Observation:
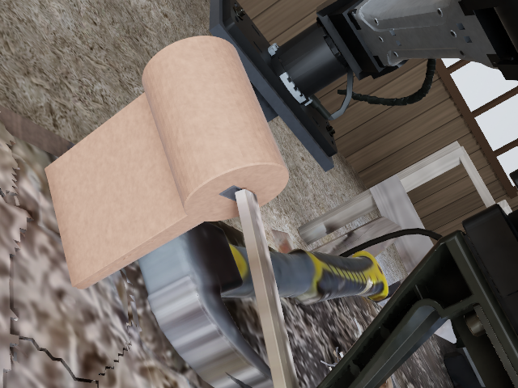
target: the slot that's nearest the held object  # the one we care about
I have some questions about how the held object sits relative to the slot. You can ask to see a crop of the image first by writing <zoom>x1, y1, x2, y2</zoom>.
<zoom>160, 150, 320, 310</zoom>
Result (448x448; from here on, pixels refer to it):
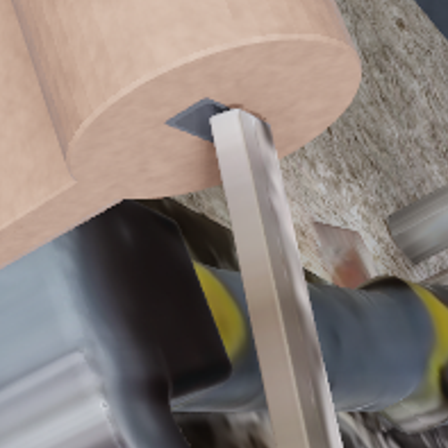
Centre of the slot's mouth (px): [217, 124]
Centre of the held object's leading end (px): [239, 117]
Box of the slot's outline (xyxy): [172, 101, 261, 144]
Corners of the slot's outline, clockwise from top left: [172, 123], [208, 101], [261, 124], [227, 144]
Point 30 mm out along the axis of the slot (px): [302, 347]
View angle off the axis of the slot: 66°
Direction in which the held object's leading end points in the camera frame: [-0.20, -0.92, 0.33]
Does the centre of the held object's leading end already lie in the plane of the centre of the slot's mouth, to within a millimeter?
Yes
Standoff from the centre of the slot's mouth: 1 mm
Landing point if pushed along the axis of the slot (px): [238, 113]
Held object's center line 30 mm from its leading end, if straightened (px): [326, 341]
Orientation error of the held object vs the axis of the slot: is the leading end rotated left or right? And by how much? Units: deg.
Right, 8°
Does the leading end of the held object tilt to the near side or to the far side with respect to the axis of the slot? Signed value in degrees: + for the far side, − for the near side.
-5
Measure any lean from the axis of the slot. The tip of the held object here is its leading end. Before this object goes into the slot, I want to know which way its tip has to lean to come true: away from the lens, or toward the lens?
Away from the lens
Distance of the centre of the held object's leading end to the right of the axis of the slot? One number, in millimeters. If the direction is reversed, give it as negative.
3
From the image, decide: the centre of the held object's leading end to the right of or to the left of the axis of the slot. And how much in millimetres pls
Right, 3 mm
